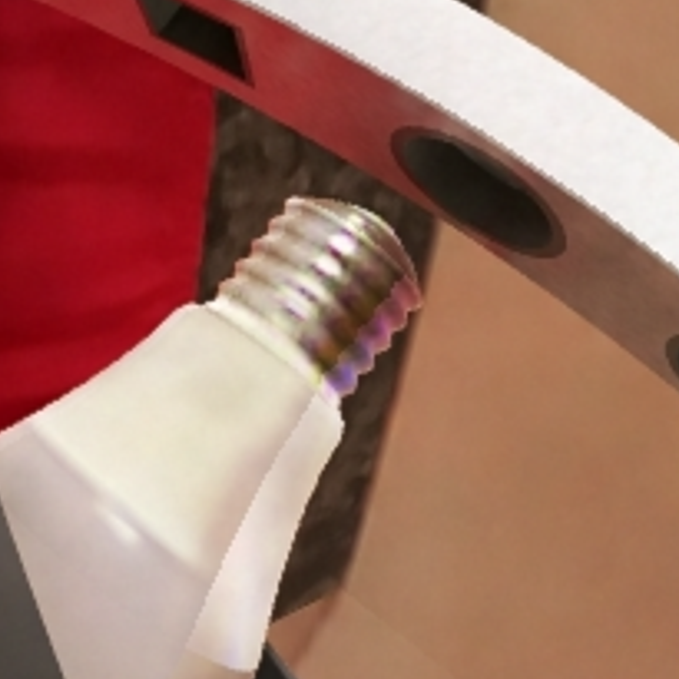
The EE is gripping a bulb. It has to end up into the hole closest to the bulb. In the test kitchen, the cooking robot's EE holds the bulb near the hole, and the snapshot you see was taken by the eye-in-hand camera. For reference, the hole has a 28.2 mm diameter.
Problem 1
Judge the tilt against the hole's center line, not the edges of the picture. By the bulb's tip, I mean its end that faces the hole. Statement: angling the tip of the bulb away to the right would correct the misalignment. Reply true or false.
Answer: false
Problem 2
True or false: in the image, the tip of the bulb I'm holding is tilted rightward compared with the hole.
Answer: True
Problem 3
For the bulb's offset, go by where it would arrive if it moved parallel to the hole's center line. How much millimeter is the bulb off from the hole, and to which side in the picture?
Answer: 10.4 mm to the left
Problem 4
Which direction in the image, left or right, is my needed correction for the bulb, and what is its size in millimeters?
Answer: Right, 10.4 mm
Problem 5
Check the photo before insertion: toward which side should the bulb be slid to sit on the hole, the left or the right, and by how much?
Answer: The right, 10.4 mm
